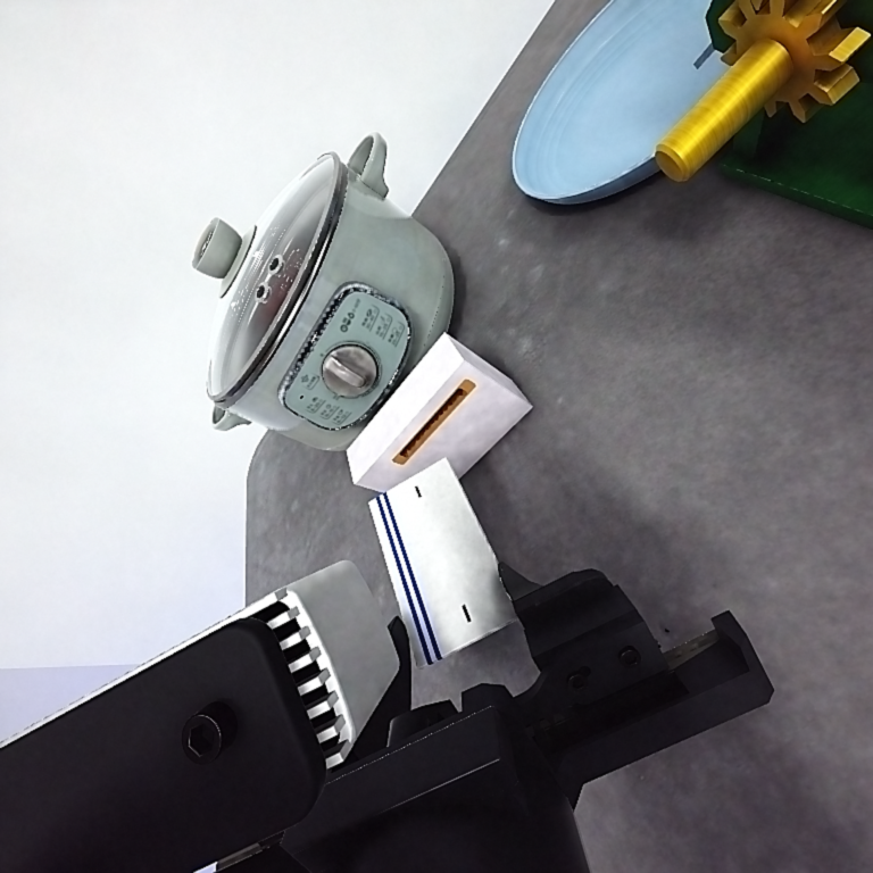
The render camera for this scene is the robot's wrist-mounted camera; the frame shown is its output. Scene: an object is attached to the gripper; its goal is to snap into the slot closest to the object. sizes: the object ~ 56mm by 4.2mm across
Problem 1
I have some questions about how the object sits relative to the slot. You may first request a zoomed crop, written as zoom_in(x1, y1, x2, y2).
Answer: zoom_in(230, 240, 680, 690)
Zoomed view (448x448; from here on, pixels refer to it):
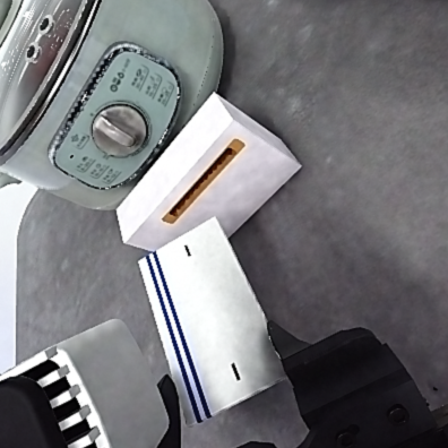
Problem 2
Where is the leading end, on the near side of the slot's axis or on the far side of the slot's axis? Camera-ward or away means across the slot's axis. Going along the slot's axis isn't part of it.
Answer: Far side
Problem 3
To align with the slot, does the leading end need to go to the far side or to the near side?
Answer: Near side
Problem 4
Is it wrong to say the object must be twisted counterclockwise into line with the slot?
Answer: No
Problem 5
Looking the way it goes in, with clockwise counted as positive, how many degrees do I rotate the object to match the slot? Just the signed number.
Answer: -21
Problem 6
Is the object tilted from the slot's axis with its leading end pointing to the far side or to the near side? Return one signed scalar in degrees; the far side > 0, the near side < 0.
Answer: -6
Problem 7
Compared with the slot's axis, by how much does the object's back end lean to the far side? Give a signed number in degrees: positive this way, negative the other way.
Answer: 6
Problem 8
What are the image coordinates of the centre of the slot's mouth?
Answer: (201, 183)
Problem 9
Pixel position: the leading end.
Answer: (177, 239)
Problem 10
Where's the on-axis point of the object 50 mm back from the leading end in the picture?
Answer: (205, 312)
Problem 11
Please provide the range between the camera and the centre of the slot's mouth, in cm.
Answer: 24.6 cm
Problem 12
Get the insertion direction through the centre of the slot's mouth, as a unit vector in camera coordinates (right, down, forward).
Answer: [-0.31, -0.65, 0.69]
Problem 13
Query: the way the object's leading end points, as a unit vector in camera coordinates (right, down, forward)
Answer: [-0.35, -0.72, 0.61]
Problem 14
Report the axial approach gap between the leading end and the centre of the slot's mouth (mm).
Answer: 22.8 mm
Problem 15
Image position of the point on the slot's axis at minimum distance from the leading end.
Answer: (213, 208)
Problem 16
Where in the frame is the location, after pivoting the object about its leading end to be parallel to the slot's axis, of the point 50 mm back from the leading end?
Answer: (202, 309)
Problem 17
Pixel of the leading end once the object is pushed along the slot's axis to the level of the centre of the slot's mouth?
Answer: (168, 213)
